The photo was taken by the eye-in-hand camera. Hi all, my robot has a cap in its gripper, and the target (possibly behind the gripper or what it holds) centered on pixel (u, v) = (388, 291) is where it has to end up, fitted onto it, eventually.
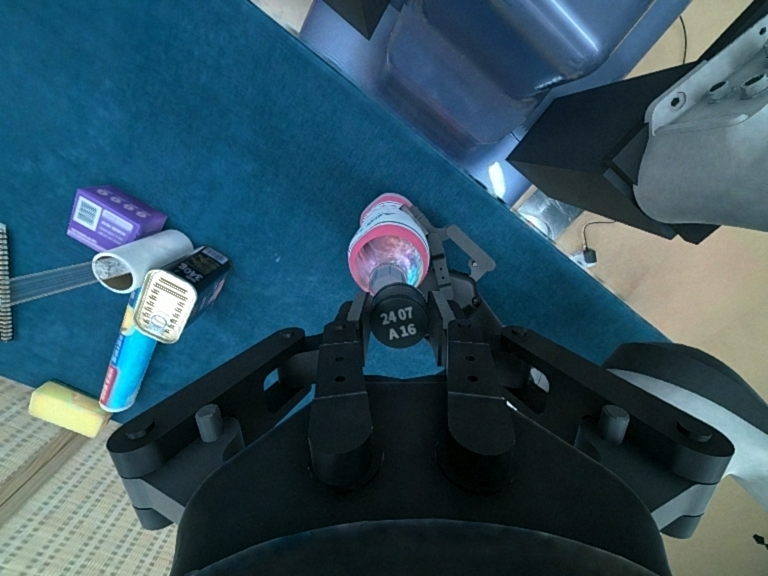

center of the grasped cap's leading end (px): (398, 308)
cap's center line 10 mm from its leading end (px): (399, 316)
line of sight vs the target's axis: 27°
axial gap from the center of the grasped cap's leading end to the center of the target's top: 30.0 mm
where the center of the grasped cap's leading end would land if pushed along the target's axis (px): (397, 284)
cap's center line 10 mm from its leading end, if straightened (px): (399, 318)

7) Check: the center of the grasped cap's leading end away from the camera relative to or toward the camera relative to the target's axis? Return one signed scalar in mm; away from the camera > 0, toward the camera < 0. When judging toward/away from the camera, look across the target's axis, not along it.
-4.8

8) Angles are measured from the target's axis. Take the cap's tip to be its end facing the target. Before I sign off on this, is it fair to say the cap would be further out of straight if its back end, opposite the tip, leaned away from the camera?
No
